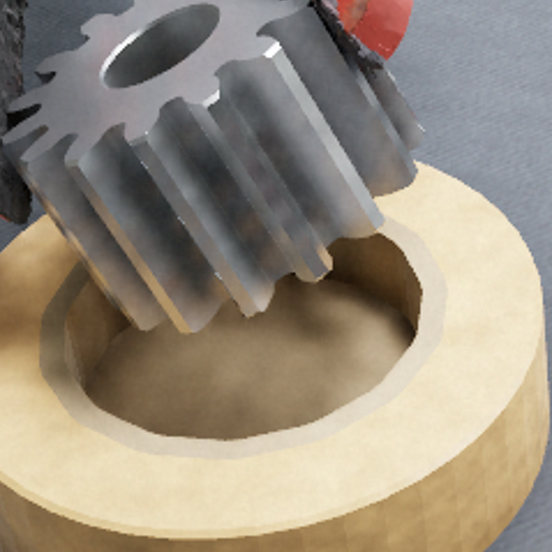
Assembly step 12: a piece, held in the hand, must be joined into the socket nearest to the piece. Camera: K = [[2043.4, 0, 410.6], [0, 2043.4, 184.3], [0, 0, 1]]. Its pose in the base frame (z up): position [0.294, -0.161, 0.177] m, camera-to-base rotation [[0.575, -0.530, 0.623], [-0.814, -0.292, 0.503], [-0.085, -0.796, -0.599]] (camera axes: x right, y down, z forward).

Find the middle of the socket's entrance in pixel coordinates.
(243, 313)
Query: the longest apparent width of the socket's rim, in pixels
364
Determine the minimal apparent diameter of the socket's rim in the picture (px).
230
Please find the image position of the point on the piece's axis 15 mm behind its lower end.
(204, 115)
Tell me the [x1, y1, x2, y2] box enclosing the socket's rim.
[65, 202, 422, 438]
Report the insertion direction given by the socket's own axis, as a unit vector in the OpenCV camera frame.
[0.08, 0.80, 0.60]
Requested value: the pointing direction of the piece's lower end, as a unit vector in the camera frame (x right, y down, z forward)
[0.45, 0.76, 0.47]
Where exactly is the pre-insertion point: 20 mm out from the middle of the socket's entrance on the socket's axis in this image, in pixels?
(219, 181)
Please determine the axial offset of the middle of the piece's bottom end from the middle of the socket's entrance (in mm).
11.7
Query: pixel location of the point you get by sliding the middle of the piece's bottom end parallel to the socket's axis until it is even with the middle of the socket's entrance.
(279, 288)
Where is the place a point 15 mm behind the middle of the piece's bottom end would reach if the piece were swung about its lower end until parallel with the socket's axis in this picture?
(250, 110)
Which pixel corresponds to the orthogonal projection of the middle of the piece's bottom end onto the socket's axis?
(229, 238)
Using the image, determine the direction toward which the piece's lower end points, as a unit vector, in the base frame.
[0.15, -0.35, -0.92]
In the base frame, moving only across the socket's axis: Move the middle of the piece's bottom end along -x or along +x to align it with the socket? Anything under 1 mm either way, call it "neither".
-x
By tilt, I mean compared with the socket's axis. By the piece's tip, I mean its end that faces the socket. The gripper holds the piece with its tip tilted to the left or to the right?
The tip is tilted to the right.
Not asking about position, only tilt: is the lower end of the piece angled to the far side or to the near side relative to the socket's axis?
near side
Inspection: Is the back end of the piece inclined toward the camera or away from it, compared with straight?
The back end is inclined 9° away from the camera.
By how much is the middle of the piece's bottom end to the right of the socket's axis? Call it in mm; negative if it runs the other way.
4.9
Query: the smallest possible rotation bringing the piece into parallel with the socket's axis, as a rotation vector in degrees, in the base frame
[21, 9, 0]
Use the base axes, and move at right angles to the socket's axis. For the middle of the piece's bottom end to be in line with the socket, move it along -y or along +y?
+y
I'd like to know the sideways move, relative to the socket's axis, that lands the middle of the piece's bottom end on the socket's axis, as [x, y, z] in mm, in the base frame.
[-5.9, 1.0, 0.0]
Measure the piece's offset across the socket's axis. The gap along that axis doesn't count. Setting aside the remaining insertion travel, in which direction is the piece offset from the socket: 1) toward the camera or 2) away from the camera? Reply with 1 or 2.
2
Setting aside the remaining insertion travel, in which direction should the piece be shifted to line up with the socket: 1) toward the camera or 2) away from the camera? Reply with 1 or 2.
1
